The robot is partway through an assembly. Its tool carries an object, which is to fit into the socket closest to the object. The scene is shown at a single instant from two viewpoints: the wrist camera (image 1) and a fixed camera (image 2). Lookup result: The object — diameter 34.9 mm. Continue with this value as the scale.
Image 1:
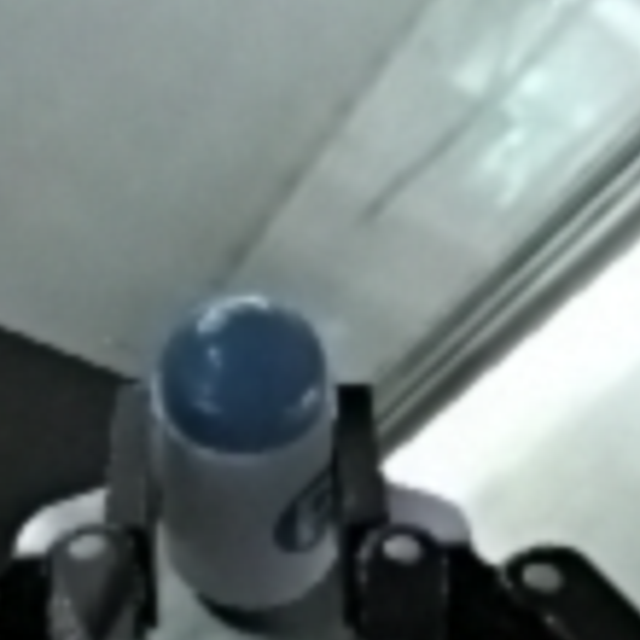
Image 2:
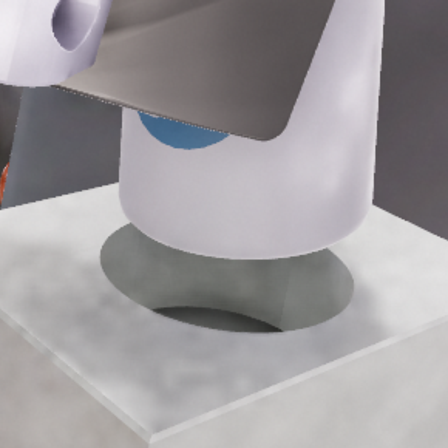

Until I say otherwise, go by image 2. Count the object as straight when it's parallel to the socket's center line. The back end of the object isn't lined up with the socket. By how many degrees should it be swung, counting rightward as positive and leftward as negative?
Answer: +6°

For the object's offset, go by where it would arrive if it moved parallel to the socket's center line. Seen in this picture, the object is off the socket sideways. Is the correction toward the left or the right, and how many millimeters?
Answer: Toward the left, 0.9 mm

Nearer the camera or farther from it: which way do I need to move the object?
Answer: Nearer the camera.

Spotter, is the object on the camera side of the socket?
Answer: No

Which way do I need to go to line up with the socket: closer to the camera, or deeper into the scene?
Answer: Closer to the camera.
